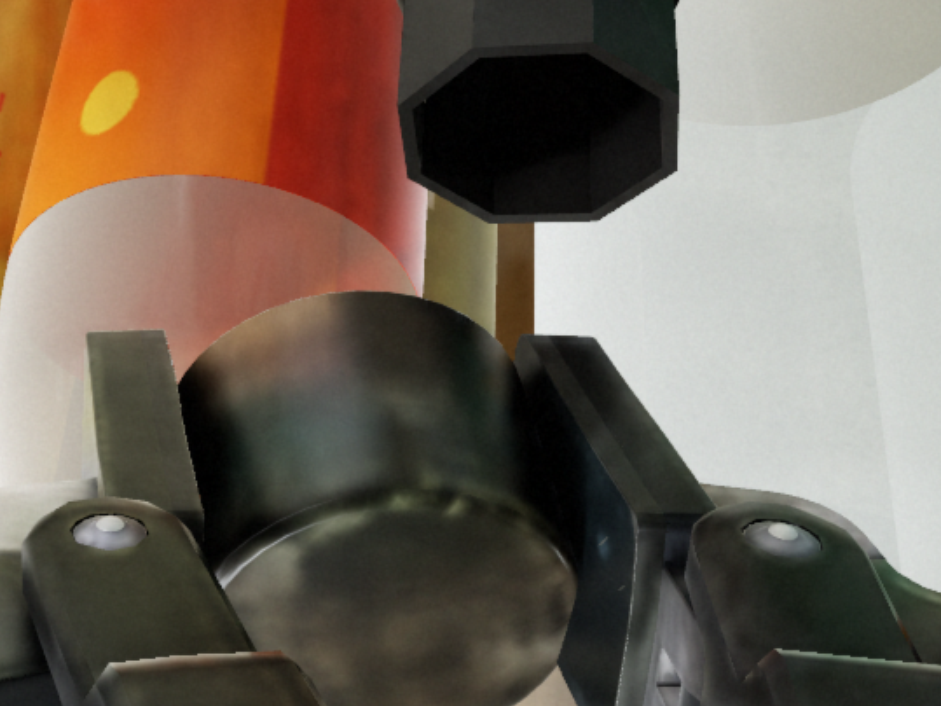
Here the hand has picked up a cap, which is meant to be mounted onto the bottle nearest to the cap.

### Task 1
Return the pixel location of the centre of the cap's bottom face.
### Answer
(342, 425)
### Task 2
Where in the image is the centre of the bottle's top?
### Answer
(537, 137)
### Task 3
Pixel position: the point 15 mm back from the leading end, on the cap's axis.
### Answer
(365, 547)
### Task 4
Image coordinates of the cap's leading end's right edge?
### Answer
(524, 411)
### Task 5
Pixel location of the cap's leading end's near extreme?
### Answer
(333, 288)
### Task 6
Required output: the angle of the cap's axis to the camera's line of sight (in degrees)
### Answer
45.4
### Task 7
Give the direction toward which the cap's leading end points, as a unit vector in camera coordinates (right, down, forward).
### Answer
[-0.03, -0.62, 0.78]
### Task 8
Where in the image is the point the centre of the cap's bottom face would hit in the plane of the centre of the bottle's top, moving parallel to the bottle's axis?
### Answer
(362, 183)
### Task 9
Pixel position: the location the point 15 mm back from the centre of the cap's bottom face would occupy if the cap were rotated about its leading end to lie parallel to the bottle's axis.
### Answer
(330, 569)
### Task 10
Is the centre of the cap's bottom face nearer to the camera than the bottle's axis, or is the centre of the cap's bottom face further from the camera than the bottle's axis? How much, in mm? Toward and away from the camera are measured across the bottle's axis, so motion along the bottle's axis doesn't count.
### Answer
8.1 mm further
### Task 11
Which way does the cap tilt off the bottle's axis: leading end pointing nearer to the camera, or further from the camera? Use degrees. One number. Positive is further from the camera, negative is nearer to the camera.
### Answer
12.8
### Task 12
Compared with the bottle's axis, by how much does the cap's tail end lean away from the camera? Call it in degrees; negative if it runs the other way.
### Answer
-12.8
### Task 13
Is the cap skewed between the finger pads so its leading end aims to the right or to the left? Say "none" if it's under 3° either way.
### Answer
none
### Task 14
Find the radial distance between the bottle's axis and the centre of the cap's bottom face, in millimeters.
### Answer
18.9
